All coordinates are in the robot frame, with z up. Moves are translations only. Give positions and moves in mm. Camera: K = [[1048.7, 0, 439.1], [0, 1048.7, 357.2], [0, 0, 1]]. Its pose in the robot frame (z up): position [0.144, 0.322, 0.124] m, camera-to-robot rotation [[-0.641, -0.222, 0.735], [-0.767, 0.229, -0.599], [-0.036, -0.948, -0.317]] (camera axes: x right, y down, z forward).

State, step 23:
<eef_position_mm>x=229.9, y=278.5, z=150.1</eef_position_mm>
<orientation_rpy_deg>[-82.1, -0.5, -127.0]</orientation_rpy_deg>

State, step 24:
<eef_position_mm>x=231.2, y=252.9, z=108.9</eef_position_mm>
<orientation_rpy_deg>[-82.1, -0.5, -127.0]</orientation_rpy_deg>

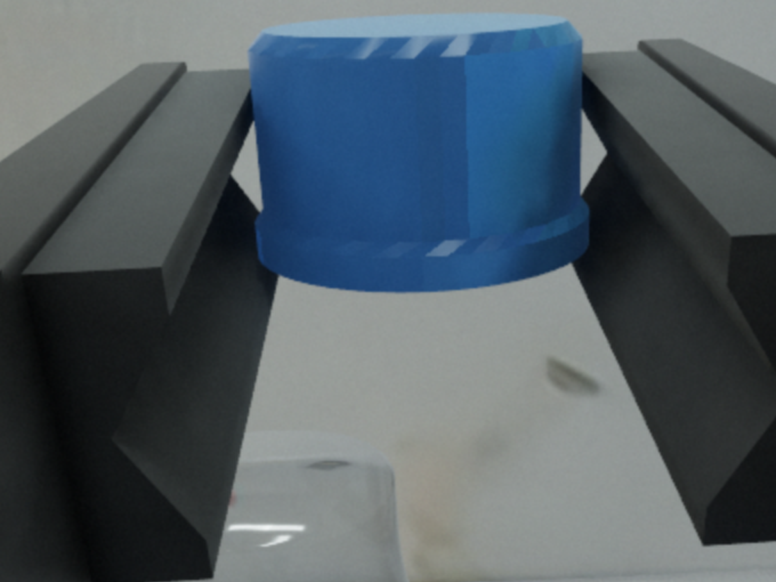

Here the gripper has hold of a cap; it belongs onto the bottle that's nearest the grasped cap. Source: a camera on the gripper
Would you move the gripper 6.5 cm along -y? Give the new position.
x=231.2, y=187.9, z=108.9

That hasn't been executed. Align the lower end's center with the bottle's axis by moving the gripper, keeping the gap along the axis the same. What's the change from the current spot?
x=3.1, y=19.0, z=0.0

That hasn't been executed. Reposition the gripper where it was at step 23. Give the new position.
x=229.9, y=278.5, z=150.1
